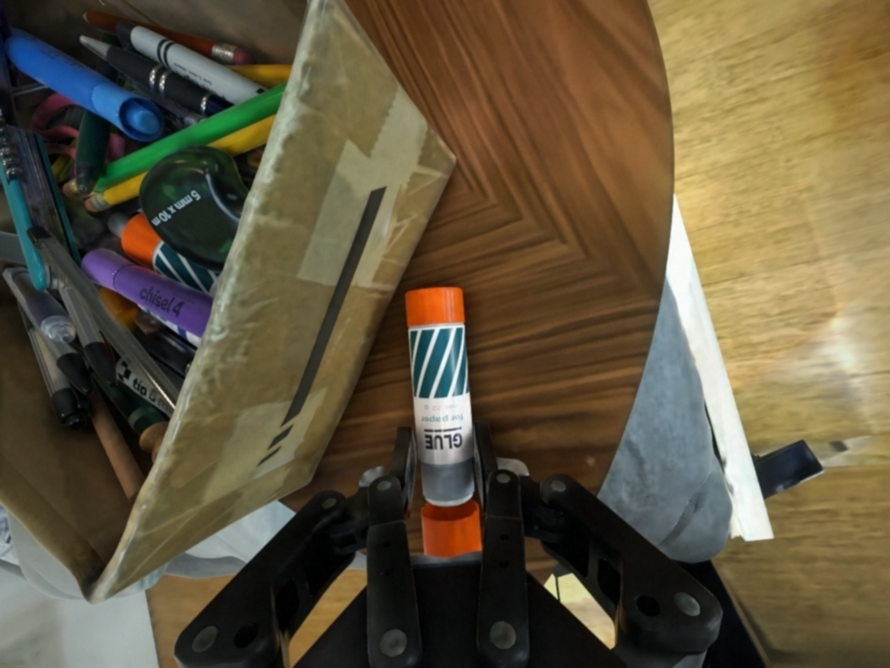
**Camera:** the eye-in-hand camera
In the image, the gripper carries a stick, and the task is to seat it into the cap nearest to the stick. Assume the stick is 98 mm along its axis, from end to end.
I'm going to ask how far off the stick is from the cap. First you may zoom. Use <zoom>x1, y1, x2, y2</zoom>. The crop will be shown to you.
<zoom>320, 320, 580, 580</zoom>
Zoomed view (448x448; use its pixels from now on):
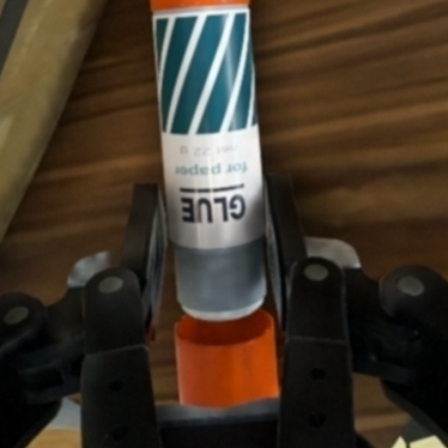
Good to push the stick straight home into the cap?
Yes. It's lined up and straight, so guide it straight in.
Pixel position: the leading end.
(222, 305)
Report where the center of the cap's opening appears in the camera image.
(223, 323)
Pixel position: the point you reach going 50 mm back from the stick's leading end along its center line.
(208, 123)
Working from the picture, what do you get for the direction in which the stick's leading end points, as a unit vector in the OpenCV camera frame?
[0.08, 1.00, -0.01]
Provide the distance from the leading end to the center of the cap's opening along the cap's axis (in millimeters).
5.1 mm
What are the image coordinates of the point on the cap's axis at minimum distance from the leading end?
(222, 305)
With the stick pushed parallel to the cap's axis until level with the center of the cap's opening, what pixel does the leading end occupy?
(224, 323)
